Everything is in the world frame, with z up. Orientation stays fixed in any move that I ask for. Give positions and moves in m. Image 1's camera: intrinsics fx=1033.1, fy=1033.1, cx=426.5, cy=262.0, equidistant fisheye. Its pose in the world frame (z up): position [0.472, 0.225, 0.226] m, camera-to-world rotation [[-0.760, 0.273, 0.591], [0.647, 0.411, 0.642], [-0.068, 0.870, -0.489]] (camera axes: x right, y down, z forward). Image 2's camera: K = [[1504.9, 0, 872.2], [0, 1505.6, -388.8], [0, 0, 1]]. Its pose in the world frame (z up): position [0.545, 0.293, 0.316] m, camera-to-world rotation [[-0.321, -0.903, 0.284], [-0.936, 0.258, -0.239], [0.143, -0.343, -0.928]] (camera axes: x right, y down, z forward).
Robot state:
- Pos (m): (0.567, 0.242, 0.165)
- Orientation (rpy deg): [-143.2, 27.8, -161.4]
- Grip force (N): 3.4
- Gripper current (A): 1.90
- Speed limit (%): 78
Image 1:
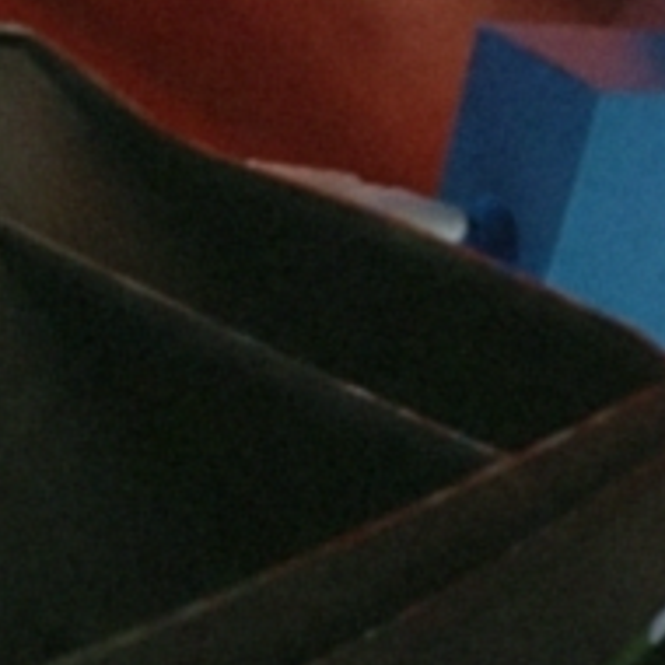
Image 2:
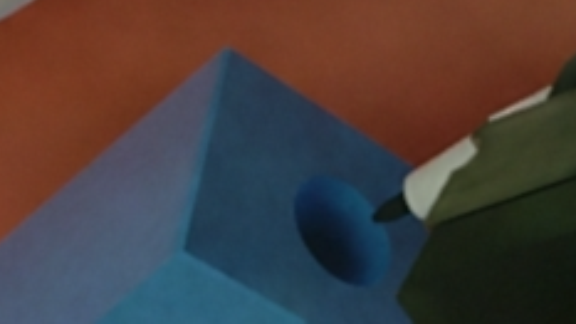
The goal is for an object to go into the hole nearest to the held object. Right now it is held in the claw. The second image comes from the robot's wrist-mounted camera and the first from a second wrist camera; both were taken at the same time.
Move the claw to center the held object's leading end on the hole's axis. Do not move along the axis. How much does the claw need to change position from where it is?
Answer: (0.001, 0.001, 0.001)
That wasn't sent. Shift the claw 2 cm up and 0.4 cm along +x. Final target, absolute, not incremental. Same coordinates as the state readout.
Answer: (0.571, 0.242, 0.185)
